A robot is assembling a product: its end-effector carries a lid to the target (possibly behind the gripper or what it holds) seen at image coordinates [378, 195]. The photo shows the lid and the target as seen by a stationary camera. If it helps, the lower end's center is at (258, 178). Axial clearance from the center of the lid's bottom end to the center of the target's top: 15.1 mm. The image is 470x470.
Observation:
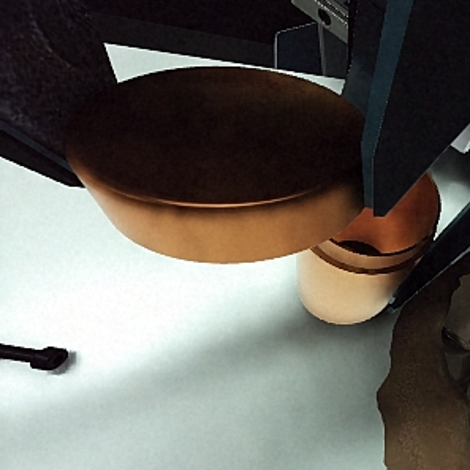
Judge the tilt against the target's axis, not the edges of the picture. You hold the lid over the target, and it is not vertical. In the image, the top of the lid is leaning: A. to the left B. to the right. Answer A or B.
A

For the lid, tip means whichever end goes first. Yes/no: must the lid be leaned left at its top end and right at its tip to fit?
no

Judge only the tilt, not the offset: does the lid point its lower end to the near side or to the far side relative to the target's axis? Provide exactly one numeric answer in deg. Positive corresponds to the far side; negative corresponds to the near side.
-14

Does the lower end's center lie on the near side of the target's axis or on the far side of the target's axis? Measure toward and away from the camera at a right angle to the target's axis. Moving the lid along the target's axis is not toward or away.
Near side

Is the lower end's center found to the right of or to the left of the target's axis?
Left
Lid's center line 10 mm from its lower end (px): (245, 124)
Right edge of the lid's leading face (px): (371, 185)
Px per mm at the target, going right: 4.6
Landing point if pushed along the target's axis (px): (266, 221)
